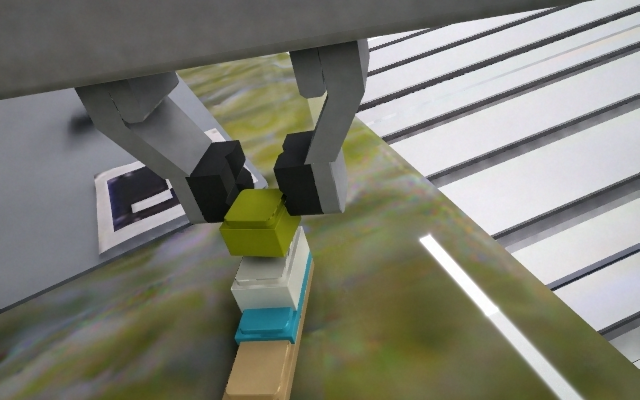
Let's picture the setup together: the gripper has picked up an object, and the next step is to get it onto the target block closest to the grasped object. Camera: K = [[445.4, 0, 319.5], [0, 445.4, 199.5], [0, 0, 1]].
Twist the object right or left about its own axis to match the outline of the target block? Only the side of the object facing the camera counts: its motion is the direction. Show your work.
Across its lower end, its midline runs from x=241, y=236 to x=293, y=236
Matched to the target block, that would run from x=240, y=238 to x=294, y=234
So it's rolled about 8° left
=> right
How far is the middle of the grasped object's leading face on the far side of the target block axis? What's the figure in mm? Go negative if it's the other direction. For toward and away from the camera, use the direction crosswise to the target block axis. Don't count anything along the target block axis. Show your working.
Lower end at x=267, y=236, target block at x=266, y=250
Gap along the axis ≈ 3.1 mm
Pushed straight on, it lands at x=270, y=244
Its miss has a component of 4.0 px farther from the camera
Scale that way ≈ 2.23 px/mm
Offset = 4.0 / 2.23 = 1.8 mm
=> +1.8
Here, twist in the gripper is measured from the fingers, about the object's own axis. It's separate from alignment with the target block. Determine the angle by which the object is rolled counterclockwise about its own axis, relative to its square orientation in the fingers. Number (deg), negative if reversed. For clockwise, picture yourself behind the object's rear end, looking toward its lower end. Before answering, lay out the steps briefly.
Across its lower end, its midline runs from x=241, y=236 to x=293, y=236
Square in the fingers, that would run from x=240, y=238 to x=294, y=234
So it's rolled about 7° clockwise
=> -7
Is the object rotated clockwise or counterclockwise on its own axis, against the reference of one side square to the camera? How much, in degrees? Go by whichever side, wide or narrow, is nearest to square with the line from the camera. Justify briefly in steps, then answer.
Across its lower end, its midline runs from x=241, y=236 to x=293, y=236
Square to the camera, that would run from x=239, y=246 to x=294, y=226
So it's rolled about 33° clockwise
=> clockwise, 33°
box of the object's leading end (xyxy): [230, 218, 301, 257]
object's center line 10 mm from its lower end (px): x=256, y=208
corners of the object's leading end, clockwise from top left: x=252, y=218, x=301, y=218, x=284, y=257, x=230, y=255
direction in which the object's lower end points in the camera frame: [0.21, 0.79, 0.57]
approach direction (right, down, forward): [0.22, 0.80, 0.57]
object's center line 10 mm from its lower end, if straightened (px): x=256, y=207
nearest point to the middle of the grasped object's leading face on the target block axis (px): x=263, y=242
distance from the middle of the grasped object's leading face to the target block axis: 2.4 mm
